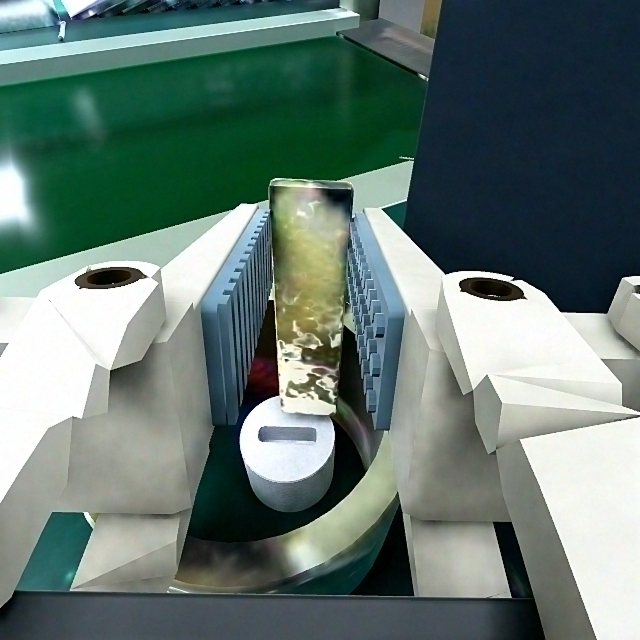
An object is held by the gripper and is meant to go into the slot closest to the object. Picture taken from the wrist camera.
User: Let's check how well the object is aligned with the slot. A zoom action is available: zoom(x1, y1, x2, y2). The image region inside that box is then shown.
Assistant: zoom(190, 260, 440, 510)
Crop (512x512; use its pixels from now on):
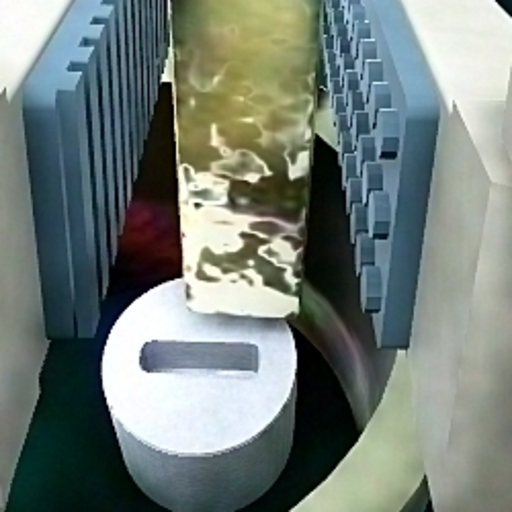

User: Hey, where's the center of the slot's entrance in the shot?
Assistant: (200,357)

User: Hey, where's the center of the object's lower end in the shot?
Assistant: (243,308)

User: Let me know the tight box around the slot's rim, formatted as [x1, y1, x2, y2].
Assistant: [138, 340, 261, 375]

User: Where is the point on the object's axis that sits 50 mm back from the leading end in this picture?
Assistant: (245,68)

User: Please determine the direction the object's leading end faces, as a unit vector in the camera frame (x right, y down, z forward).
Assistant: [-0.02, 0.77, 0.64]

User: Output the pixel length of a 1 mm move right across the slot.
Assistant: 6.0

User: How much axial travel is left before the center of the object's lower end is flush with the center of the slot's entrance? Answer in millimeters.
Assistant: 4 mm

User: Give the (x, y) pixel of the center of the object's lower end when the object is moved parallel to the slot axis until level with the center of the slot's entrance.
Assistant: (243,319)

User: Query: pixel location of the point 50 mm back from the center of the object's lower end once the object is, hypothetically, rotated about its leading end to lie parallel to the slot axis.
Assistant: (237,103)

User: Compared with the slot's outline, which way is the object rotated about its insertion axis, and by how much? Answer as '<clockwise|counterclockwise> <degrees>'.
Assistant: clockwise 2

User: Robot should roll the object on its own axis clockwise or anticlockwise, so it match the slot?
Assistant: anticlockwise

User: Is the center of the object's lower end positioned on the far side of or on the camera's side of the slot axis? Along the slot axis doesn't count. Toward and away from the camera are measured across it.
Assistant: far side

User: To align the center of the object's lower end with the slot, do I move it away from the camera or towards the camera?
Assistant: towards

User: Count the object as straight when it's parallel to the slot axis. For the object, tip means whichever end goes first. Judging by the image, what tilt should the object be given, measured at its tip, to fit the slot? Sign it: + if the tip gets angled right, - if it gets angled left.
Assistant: 2°

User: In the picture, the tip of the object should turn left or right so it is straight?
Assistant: right

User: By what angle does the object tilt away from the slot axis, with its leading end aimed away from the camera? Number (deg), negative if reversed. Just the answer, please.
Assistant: -8
